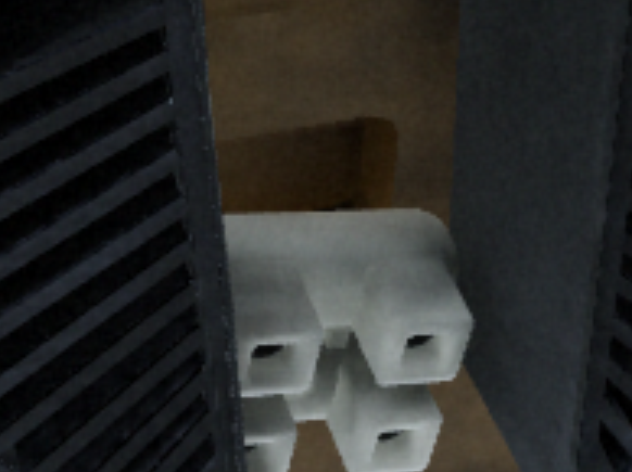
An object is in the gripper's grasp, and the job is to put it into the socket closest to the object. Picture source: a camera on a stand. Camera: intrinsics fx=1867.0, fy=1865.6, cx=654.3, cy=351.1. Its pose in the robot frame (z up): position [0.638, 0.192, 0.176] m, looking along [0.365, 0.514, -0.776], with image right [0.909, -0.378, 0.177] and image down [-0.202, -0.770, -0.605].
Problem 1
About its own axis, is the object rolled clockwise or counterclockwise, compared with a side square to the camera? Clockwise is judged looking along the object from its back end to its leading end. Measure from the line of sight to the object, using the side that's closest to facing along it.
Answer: Clockwise

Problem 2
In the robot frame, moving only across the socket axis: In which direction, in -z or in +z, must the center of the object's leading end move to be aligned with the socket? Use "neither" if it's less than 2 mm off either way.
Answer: -z

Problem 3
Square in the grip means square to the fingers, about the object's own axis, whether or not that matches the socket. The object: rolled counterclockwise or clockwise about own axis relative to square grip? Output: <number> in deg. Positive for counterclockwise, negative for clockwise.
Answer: -11

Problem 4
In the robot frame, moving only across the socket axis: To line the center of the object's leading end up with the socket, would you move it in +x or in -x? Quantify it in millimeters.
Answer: 0.2 mm -x

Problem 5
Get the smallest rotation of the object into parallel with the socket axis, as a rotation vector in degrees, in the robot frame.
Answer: [8, 0, -1]

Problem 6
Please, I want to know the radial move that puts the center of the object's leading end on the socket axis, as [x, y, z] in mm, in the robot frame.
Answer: [-0.2, 0.0, -3.1]

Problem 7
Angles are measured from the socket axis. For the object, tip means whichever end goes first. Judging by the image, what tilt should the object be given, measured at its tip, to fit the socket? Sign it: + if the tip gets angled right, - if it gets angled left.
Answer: 2°

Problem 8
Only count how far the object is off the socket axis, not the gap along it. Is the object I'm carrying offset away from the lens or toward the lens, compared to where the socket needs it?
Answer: It's offset toward the lens.

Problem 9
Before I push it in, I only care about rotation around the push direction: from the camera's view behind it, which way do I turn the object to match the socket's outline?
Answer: Counterclockwise

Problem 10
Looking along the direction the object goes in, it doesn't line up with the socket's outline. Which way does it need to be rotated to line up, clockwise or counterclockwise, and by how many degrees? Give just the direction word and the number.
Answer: counterclockwise 12

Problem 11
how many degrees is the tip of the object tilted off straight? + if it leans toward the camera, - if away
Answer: -7°

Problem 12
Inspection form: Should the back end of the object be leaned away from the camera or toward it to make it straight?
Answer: The back end should be leaned 7° away from the camera.
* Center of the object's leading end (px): (285, 286)
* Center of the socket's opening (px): (249, 219)
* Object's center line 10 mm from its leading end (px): (322, 371)
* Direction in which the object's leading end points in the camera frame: [-0.41, -0.68, 0.61]
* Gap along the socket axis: 10.2 mm
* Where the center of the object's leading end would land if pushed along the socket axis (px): (251, 194)
